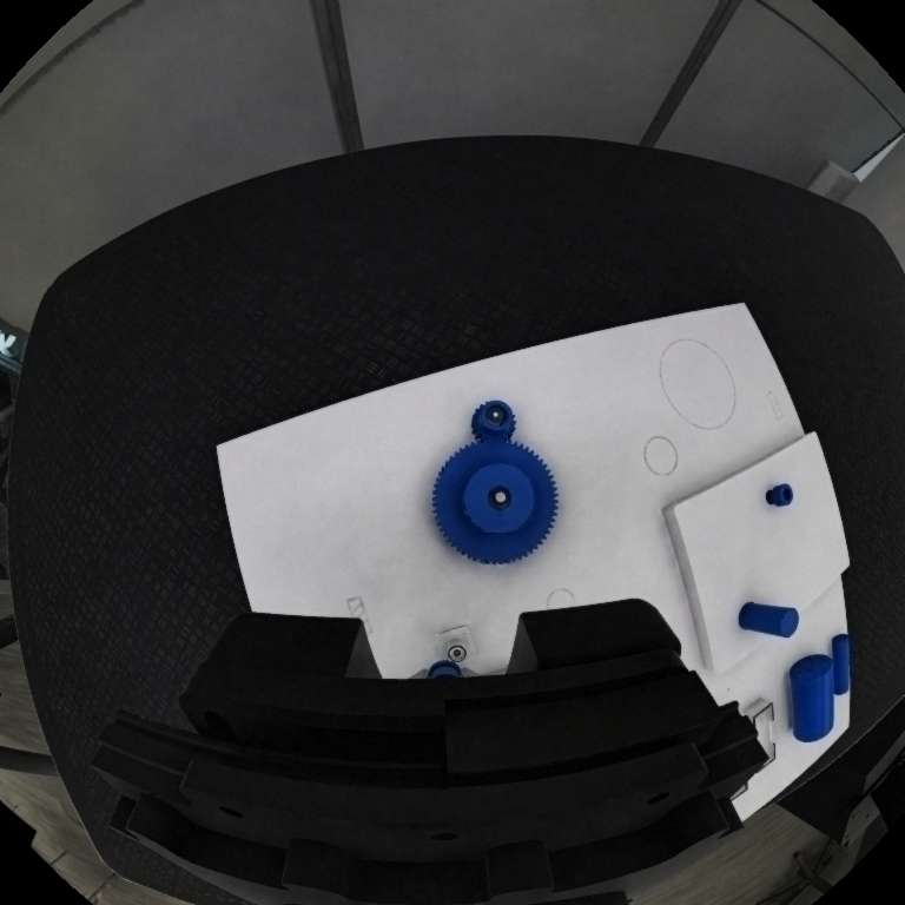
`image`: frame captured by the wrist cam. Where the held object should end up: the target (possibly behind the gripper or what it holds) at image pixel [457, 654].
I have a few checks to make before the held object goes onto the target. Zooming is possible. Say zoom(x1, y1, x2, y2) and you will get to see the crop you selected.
zoom(380, 600, 500, 720)
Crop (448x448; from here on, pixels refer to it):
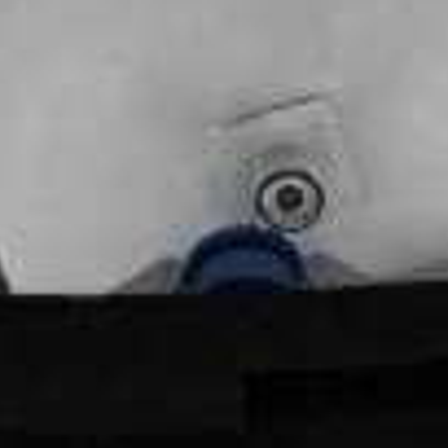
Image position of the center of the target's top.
(289, 202)
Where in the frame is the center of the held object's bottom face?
(244, 281)
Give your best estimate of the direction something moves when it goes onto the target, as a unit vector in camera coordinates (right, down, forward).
[-0.02, 0.22, 0.97]
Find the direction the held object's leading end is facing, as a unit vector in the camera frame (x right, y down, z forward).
[-0.04, 0.17, 0.98]
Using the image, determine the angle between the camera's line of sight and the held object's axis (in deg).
22.2°
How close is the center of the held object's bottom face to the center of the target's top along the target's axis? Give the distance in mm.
18.6 mm
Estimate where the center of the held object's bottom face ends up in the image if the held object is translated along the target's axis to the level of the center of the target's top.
(244, 233)
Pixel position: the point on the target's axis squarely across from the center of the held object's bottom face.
(295, 246)
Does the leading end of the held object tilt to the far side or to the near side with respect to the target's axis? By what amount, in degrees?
Unclear from this view: probably between 14.0° to the near side and 19.0° to the far side. I'd look again from closer, or from another side.
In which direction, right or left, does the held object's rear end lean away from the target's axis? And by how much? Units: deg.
Hard to tell from this view: somewhere between 19.0° left and 13.0° right. A closer look or another angle would help.
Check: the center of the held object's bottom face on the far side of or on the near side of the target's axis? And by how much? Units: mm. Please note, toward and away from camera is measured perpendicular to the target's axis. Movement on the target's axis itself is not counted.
Far side, 3.9 mm
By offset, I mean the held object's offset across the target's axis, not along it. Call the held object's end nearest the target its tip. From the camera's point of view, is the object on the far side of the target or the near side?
The far side
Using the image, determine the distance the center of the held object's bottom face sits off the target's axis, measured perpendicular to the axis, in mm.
7.0 mm
